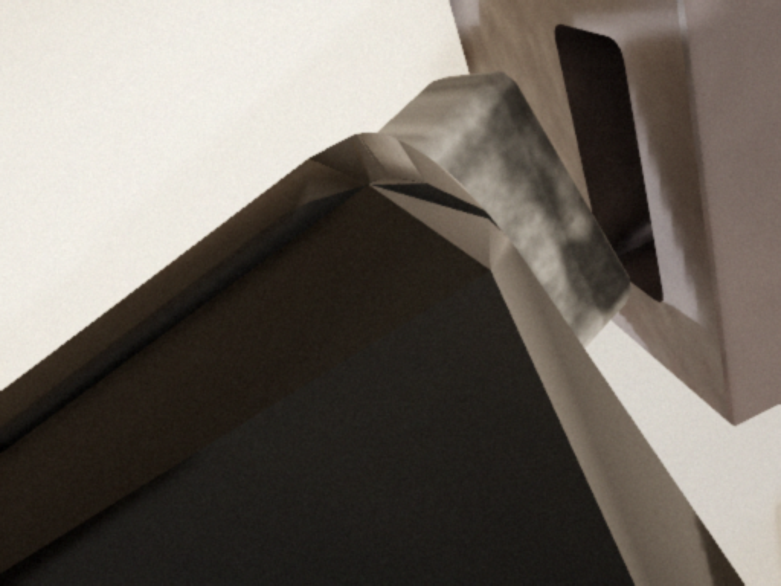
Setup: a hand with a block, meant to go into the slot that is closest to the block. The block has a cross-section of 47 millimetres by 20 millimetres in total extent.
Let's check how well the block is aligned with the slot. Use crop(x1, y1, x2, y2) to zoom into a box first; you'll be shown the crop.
crop(300, 0, 770, 470)
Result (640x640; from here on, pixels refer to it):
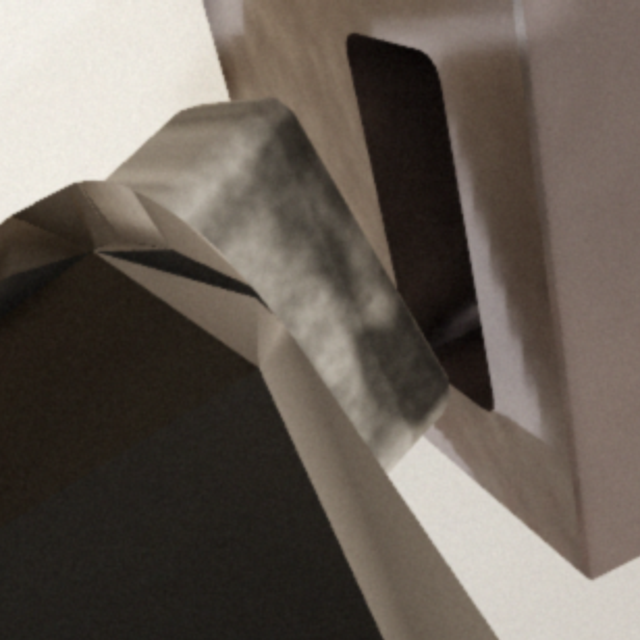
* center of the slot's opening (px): (421, 229)
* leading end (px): (331, 247)
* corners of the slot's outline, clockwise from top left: (341, 29), (436, 54), (497, 419), (411, 354)
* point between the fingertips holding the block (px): (20, 539)
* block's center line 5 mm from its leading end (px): (304, 275)
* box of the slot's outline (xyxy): [341, 29, 497, 419]
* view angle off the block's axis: 63°
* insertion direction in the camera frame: [0.90, -0.42, 0.09]
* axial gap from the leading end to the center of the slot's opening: 11 mm
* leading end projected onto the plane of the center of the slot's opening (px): (413, 210)
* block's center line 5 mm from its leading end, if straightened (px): (295, 264)

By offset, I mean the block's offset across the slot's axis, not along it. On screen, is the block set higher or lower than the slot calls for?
higher

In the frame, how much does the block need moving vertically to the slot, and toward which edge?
3 mm, toward the bottom edge

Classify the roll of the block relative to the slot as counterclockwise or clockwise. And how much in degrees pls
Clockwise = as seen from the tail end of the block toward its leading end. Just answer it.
7° counterclockwise

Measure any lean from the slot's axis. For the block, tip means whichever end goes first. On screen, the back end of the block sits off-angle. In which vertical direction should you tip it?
Up

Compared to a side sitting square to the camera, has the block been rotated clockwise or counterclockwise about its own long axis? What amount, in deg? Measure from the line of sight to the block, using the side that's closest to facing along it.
30° clockwise

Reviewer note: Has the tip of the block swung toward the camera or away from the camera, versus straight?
The tip has swung 9° away from the camera.

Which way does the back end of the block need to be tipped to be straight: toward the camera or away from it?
The back end needs to be tipped away from the camera.

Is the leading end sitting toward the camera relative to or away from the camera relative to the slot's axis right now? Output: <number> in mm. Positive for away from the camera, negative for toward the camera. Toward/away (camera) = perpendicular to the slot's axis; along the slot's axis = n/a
0
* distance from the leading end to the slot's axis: 3 mm
